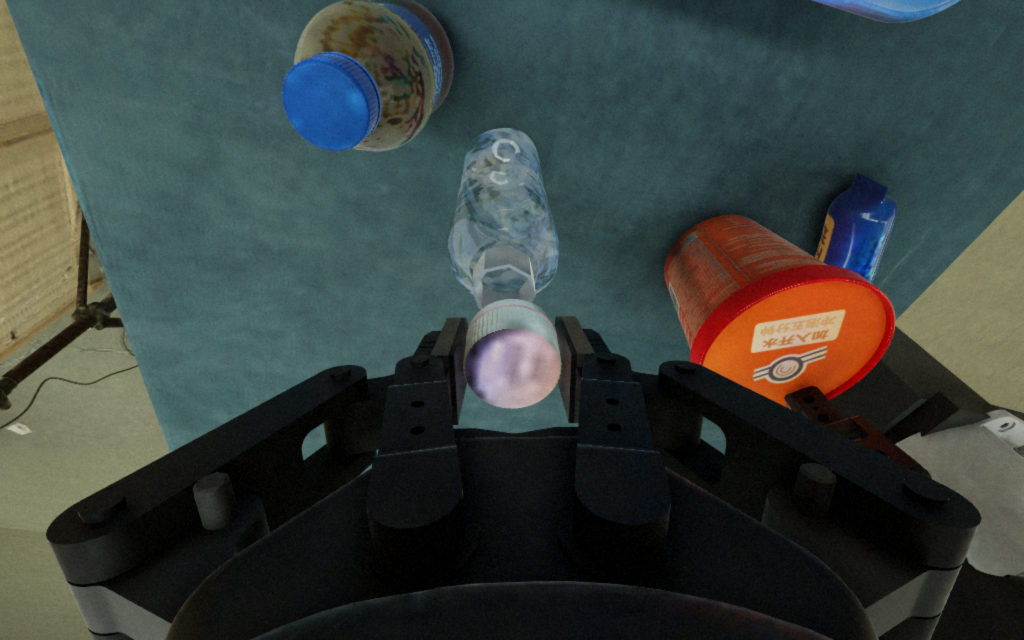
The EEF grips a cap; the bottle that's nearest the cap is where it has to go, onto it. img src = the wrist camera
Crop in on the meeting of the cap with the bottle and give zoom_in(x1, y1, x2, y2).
zoom_in(430, 230, 610, 410)
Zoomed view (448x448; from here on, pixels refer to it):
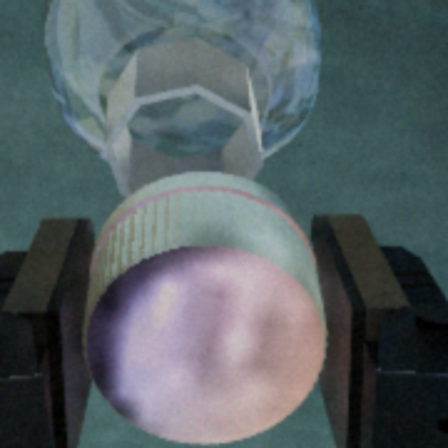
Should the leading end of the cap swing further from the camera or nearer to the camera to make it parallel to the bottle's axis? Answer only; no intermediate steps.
nearer
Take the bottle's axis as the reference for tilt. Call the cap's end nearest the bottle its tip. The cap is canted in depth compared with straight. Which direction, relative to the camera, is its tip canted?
Away from the camera
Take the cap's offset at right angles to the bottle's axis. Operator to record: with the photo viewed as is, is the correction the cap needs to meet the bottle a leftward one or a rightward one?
Leftward
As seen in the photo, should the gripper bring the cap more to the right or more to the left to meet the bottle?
It should bring it more to the left.
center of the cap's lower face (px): (203, 272)
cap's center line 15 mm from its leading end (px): (204, 329)
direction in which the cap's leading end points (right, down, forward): [-0.01, -0.46, 0.89]
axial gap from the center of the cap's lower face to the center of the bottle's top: 30.8 mm
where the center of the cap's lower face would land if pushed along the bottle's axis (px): (199, 155)
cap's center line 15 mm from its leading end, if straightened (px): (206, 344)
